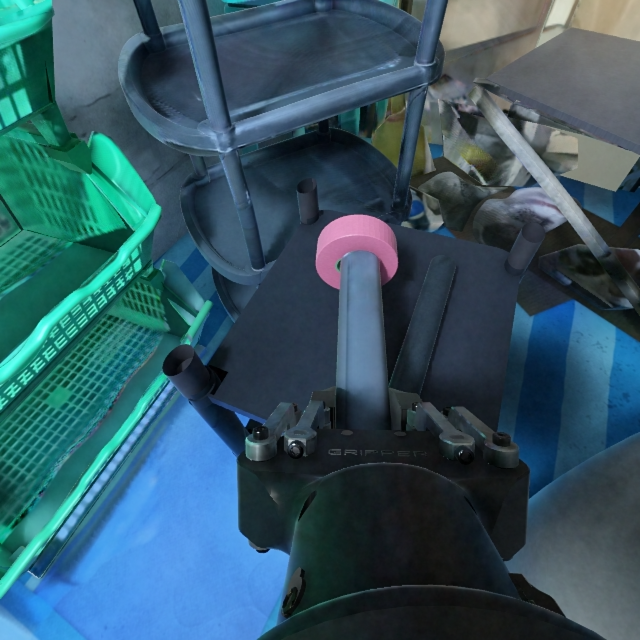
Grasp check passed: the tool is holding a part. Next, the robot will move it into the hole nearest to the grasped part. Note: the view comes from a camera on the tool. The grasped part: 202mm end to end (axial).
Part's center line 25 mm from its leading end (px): [360, 280]
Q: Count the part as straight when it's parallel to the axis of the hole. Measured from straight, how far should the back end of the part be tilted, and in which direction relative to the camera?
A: 9°, away from the camera
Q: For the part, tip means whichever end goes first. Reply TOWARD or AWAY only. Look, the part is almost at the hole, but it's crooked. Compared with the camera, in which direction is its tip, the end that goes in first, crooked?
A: AWAY
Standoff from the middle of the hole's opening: 5 mm
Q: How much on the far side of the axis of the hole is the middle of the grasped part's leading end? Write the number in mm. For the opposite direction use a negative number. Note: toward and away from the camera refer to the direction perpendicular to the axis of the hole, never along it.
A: -10
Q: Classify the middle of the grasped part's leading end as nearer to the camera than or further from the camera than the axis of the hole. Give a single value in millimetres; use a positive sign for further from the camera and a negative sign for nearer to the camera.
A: -10
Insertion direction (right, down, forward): [0.06, -0.81, 0.58]
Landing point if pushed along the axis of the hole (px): [359, 257]
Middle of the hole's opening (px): [356, 266]
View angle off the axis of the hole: 46°
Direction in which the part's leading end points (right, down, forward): [0.07, -0.72, 0.69]
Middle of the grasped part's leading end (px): [359, 261]
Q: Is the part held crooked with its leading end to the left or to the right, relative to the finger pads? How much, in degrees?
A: Right, 1°
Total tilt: 9°
